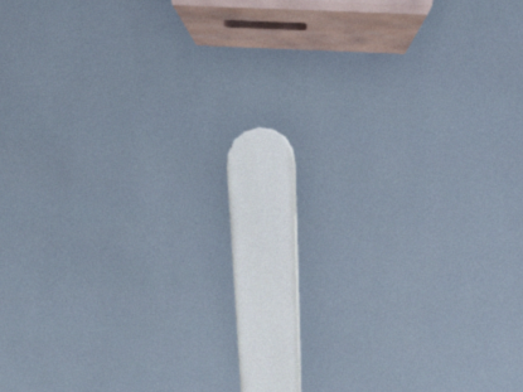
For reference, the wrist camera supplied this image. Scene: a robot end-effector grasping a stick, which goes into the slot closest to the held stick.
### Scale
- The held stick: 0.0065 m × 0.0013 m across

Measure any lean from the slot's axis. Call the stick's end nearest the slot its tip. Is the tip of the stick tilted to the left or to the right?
The tip is tilted to the left.

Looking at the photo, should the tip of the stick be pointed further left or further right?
It should be pointed further right.
